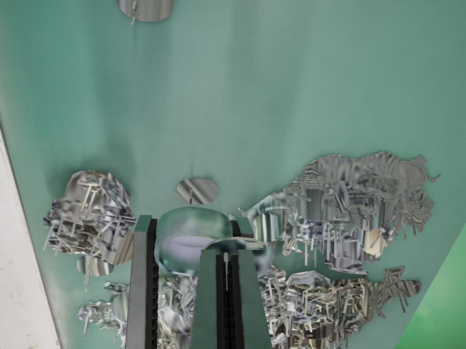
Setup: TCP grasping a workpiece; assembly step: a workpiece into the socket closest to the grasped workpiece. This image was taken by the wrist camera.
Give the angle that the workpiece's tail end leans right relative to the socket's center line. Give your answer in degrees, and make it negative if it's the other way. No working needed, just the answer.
-1

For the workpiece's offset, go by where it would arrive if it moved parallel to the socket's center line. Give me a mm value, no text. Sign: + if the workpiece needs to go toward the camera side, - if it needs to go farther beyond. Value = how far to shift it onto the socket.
-2.5

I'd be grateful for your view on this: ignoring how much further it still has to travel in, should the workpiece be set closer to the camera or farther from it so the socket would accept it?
farther

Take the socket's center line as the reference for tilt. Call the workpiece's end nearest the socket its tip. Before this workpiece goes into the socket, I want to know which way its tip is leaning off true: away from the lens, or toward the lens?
Away from the lens

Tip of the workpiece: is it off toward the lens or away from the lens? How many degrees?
Away from the lens, 5°

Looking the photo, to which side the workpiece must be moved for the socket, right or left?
Left

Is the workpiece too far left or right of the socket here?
right

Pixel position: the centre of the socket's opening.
(193, 255)

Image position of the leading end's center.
(236, 258)

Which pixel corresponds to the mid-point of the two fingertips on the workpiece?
(225, 282)

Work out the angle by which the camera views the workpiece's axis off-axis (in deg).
47°

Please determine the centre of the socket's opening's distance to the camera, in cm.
18.1 cm

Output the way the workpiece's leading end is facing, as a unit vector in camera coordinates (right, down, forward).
[-0.03, -0.61, 0.79]

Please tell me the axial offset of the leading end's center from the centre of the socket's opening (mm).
3.5 mm

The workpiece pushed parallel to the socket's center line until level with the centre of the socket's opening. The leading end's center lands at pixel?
(235, 250)

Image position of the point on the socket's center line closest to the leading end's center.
(193, 264)
